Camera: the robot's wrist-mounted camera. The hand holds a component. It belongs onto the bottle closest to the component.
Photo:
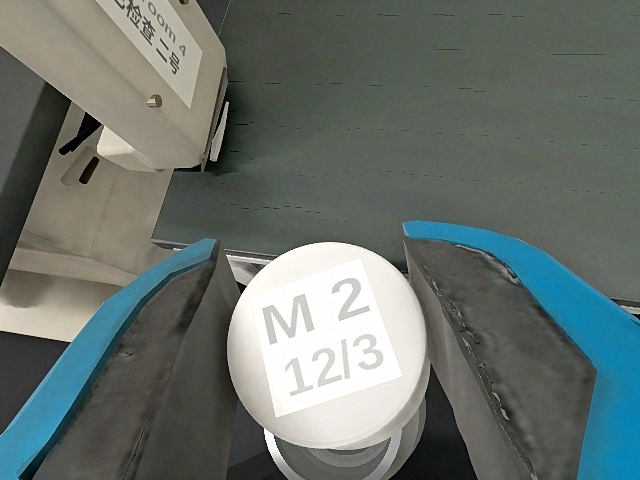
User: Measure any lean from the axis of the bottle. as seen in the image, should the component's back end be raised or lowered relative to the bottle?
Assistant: it should be lowered.
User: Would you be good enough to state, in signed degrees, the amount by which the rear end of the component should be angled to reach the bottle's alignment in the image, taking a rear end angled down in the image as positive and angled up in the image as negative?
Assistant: +7°
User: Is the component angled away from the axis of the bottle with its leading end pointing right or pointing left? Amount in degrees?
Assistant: 2° right
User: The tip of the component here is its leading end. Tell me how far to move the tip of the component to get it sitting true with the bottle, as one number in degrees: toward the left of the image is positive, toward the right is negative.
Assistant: 2°
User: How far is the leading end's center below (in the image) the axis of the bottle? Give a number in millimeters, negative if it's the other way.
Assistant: -14.5
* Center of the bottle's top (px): (330, 417)
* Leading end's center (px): (344, 356)
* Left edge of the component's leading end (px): (266, 357)
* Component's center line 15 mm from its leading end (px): (332, 345)
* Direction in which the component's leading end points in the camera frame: [0.22, 0.42, 0.88]
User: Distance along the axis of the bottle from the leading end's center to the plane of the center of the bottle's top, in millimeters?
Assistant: Hard to tell from nearly end-on: about 0 to 9 mm. A look from the side would help.
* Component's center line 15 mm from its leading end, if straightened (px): (335, 353)
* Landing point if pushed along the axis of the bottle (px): (346, 357)
